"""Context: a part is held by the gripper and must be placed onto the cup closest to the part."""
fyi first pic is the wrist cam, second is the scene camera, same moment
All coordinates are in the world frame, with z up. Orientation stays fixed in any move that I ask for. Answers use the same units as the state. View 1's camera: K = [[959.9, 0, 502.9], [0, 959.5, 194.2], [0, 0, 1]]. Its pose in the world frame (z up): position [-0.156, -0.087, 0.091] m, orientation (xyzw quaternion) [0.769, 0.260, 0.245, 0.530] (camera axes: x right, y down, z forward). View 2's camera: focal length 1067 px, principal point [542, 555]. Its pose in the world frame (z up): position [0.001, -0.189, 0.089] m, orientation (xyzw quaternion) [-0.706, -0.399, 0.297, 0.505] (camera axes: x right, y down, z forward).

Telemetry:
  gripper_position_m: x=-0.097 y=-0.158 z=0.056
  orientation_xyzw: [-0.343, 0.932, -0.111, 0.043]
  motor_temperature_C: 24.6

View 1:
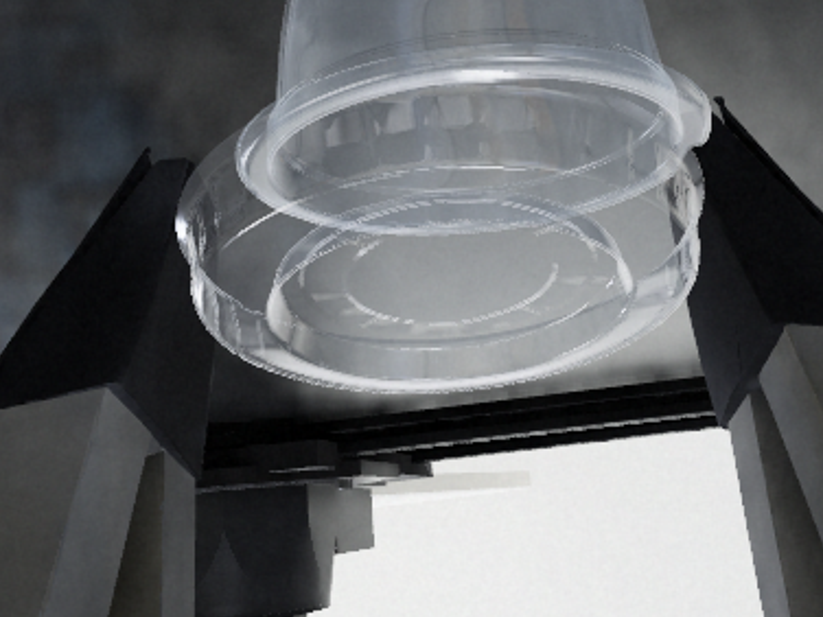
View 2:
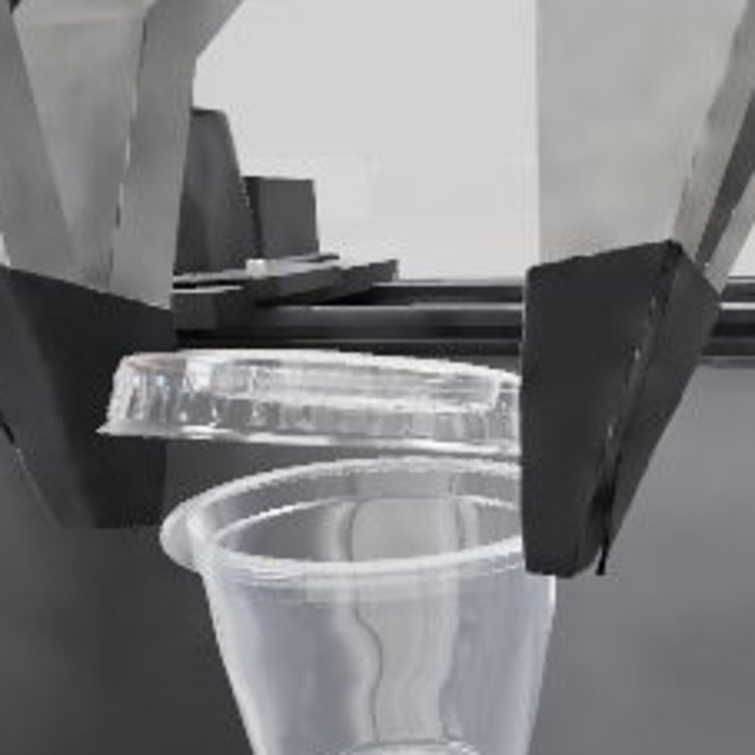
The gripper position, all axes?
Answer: x=-0.097 y=-0.158 z=0.056
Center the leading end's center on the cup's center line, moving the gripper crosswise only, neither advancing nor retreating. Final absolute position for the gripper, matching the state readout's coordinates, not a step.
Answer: x=-0.095 y=-0.156 z=0.056
